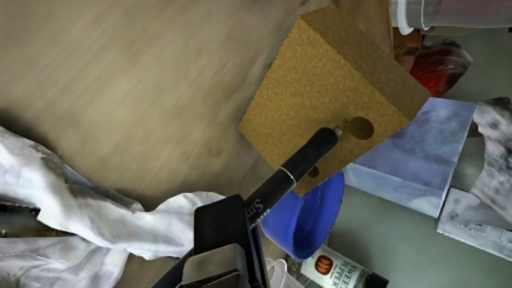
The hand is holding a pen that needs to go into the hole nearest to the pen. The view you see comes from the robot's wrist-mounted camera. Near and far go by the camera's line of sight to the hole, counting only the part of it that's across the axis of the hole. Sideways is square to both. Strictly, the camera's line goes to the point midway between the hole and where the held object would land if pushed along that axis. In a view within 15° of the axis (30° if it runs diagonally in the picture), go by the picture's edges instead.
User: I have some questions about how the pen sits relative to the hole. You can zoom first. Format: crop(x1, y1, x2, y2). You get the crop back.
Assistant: crop(280, 70, 410, 200)
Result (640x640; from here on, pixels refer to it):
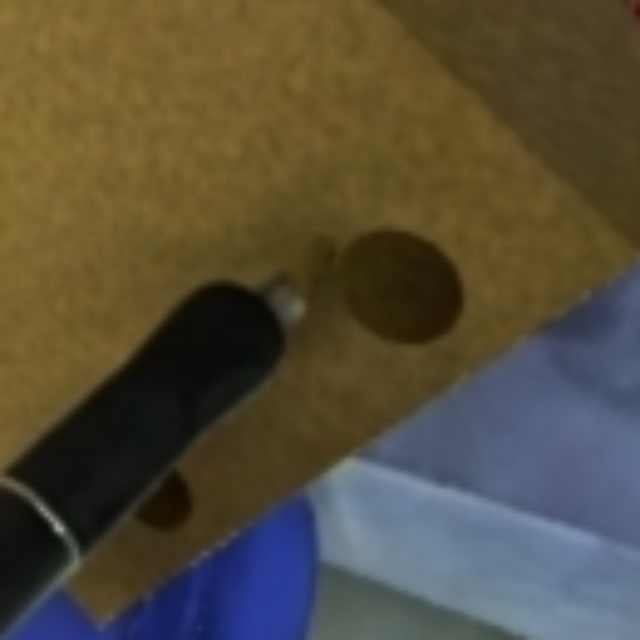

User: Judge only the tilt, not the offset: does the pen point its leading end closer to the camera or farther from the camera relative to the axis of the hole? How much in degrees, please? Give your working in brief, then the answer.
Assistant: If it were straight, the pen would be seen about 37° from end-on
It's seen about 53° from end-on
Its back end leans 53 - 37 = 16° farther from the camera, so its leading end points closer to the camera
Answer: Closer, 16°

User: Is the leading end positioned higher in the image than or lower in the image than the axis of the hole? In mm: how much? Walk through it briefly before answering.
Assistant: Leading end at (326, 241), hole at (398, 287)
Gap along the axis ≈ 5.3 mm
Pushed straight in, it lands at (348, 221)
Its miss has a component of 82.1 px up in the image
Scale that way ≈ 9.36 px/mm
Offset = 82.1 / 9.36 = 8.8 mm
Answer: Higher, 8.8 mm

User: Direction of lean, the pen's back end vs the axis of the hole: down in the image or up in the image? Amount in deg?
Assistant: 0°

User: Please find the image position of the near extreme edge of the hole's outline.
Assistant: (440, 249)

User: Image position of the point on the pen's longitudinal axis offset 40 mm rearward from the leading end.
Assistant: (77, 481)

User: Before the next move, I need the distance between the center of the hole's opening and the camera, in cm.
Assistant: 15.3 cm

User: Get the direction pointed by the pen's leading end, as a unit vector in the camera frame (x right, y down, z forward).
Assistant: [0.72, -0.61, 0.34]

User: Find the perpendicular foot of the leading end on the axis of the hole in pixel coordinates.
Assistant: (377, 309)

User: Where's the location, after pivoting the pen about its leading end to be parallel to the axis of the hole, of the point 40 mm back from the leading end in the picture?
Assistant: (119, 430)
